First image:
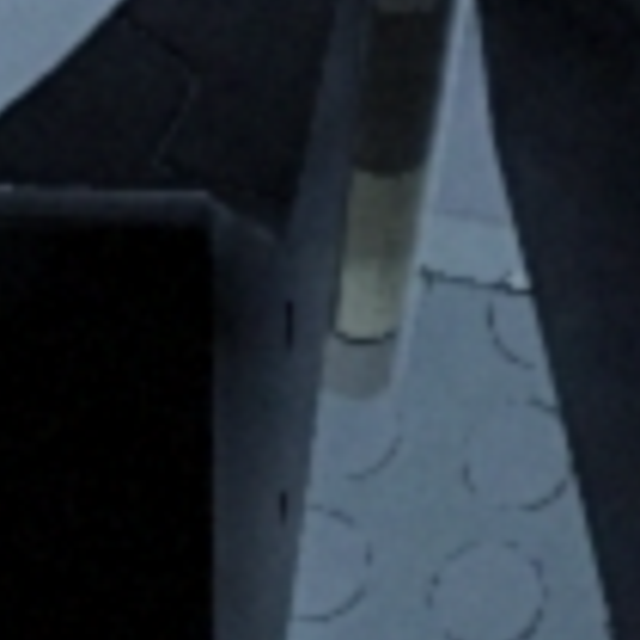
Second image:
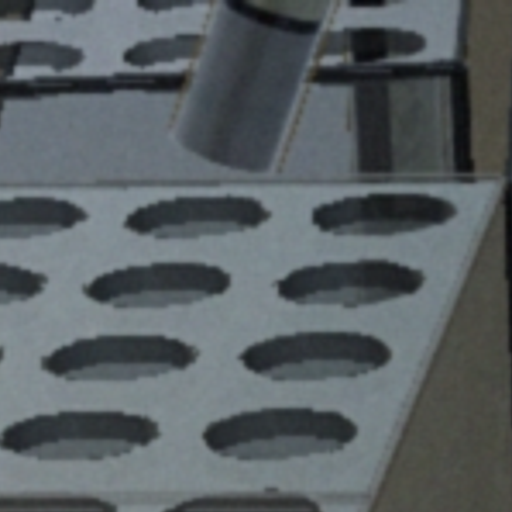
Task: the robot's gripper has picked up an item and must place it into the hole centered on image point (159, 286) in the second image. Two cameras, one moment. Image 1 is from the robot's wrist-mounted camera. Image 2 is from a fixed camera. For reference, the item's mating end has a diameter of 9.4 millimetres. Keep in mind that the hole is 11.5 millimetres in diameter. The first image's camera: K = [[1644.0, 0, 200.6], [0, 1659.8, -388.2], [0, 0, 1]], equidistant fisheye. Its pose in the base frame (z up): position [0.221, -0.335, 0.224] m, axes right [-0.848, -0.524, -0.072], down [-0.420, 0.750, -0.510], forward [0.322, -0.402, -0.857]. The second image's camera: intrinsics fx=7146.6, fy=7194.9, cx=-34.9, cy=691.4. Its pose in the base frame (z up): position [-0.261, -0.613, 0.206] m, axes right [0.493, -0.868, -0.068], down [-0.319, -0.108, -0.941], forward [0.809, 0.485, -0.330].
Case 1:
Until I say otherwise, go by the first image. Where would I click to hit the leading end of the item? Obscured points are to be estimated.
(356, 361)
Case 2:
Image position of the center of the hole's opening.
(343, 423)
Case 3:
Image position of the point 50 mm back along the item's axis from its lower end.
(393, 64)
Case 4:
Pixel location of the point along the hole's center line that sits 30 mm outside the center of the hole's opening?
(346, 407)
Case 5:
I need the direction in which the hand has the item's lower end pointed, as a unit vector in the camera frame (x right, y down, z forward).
[0.02, 0.79, 0.61]
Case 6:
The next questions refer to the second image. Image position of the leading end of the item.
(223, 151)
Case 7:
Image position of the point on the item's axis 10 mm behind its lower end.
(263, 35)
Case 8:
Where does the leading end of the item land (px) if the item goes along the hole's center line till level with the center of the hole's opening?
(231, 285)
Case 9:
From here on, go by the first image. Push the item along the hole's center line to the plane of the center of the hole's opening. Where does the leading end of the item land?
(354, 370)
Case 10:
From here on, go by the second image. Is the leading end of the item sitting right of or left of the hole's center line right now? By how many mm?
right, 5.8 mm
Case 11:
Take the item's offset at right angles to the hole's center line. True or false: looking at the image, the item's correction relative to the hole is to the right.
False
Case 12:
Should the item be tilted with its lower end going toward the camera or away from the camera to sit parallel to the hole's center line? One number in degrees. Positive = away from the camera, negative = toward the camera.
-2
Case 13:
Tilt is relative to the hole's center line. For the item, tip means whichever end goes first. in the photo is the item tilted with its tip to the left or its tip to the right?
left
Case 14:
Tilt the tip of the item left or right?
Right
